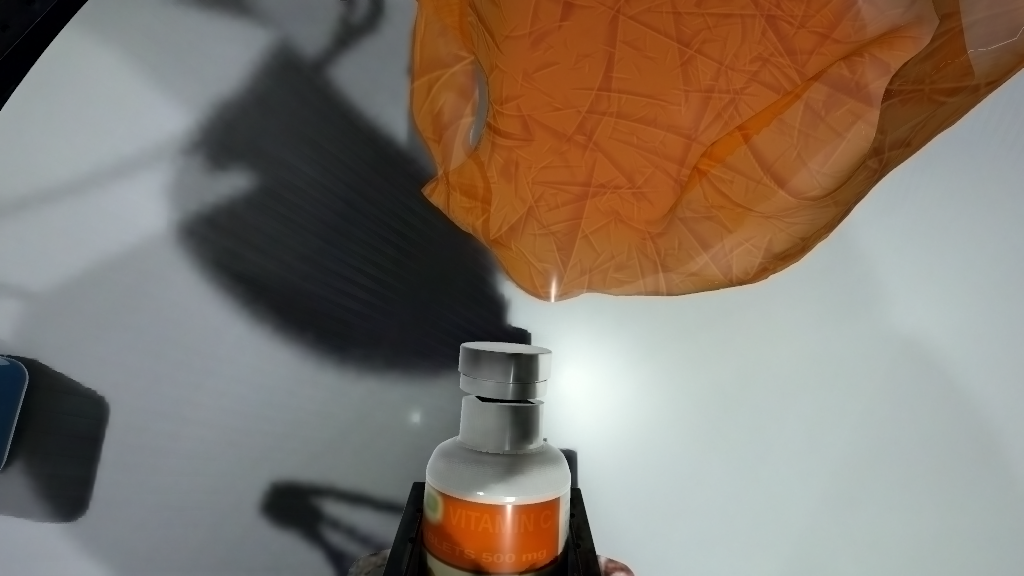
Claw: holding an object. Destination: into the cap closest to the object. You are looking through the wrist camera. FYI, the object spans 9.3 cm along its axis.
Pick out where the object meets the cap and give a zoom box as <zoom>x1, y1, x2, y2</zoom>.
<zoom>330, 246, 660, 576</zoom>
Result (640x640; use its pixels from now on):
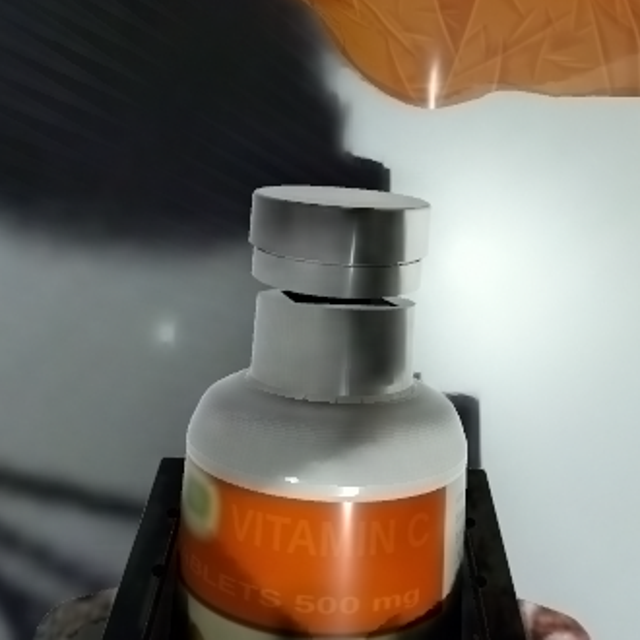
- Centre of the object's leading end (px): (336, 297)
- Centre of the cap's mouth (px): (336, 275)
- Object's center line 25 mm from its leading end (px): (328, 428)
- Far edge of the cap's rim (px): (338, 259)
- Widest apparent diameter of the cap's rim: 163 px
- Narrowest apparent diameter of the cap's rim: 37 px
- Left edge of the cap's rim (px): (255, 269)
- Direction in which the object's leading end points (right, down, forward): [0.06, -0.98, 0.20]
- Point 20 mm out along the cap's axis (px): (329, 368)
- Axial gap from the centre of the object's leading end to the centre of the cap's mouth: 2.7 mm
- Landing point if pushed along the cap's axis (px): (337, 284)
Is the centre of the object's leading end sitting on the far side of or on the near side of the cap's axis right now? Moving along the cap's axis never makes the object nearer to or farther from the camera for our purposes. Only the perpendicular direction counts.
Near side
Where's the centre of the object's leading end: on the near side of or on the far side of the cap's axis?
Near side
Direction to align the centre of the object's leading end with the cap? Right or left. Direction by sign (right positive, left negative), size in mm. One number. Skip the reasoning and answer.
-0.3
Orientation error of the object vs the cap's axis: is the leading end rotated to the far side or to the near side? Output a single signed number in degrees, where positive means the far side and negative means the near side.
8
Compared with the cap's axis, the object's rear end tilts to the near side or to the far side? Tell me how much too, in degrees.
8 deg to the near side
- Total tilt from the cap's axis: 8 deg
